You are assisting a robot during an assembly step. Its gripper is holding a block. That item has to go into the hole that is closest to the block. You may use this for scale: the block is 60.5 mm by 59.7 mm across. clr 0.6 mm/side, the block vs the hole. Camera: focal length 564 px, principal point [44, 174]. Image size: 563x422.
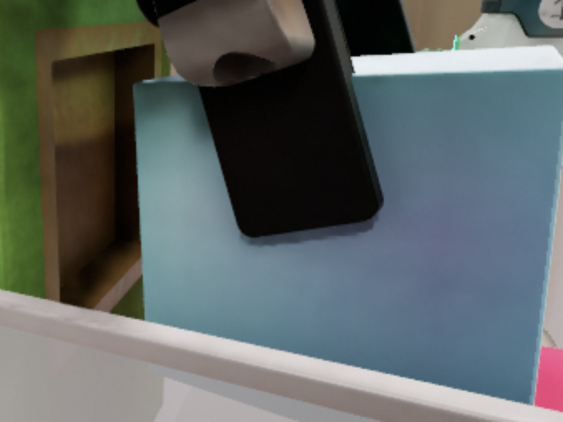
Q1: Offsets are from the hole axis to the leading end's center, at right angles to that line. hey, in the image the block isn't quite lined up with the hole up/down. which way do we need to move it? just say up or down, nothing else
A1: up

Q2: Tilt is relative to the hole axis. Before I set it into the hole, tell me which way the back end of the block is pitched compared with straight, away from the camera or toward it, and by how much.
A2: Toward the camera by 11°

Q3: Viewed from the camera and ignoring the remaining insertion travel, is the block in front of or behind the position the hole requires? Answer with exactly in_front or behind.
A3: behind

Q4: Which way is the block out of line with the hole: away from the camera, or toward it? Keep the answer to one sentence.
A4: It is out of line away from the camera.

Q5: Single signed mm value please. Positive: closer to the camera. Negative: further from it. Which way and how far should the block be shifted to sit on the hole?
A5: 3
